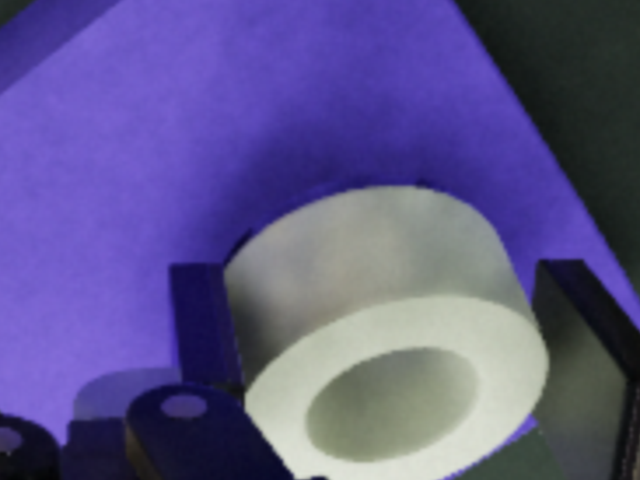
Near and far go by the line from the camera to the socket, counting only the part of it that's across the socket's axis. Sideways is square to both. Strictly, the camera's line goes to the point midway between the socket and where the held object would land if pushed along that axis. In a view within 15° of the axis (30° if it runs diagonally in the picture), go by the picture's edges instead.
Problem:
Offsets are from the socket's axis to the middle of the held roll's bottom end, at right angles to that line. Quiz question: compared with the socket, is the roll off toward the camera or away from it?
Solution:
Toward it
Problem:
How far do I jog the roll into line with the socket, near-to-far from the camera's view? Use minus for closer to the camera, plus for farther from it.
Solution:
+8.3 mm
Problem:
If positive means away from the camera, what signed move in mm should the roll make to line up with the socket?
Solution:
+8.3 mm
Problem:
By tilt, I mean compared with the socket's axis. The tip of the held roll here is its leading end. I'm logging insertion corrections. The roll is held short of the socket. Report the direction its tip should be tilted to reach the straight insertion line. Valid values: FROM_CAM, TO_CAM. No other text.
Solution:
FROM_CAM
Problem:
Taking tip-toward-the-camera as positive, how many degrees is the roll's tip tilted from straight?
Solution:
9.4 degrees
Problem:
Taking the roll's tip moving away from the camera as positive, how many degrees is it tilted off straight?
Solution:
-9.4°
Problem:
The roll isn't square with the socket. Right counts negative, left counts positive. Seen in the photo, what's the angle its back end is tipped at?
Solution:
3.8°
